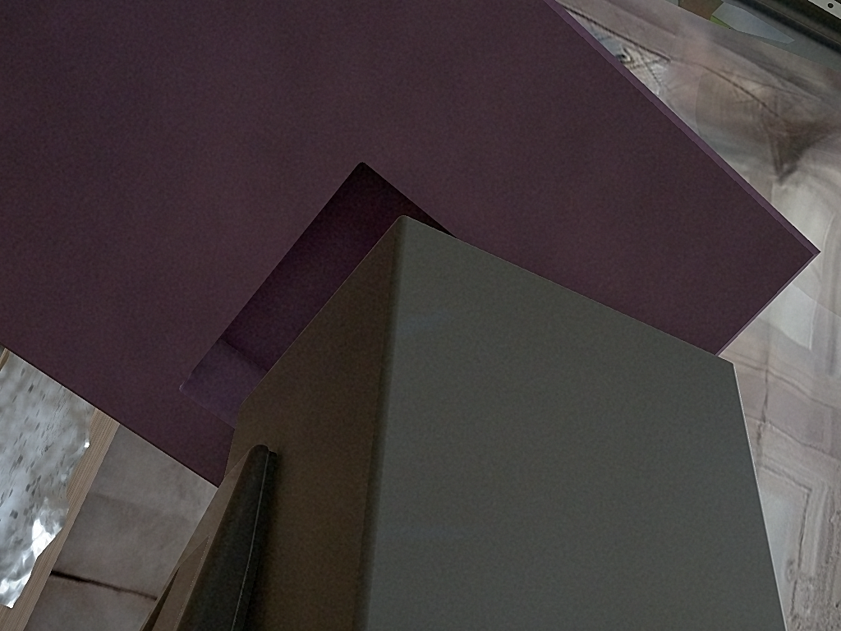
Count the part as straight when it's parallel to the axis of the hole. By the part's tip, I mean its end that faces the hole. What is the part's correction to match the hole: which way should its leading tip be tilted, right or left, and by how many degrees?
Left, 10 degrees
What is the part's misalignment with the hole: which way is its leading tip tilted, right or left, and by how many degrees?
Right, 10 degrees
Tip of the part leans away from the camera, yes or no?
No
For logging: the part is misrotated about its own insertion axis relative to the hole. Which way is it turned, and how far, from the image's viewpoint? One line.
counterclockwise 9 degrees
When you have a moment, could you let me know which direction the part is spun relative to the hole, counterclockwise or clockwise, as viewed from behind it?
Counterclockwise
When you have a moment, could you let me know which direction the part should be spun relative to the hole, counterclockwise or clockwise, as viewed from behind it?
Clockwise
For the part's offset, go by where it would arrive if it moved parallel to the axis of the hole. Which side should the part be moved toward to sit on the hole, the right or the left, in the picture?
left
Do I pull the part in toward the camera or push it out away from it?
Push it out away from the camera, 7.7 mm.
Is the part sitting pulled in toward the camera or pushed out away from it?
Pulled in toward the camera, 7.7 mm.
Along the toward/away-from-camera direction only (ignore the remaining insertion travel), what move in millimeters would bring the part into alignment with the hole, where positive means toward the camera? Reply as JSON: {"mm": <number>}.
{"mm": -7.7}
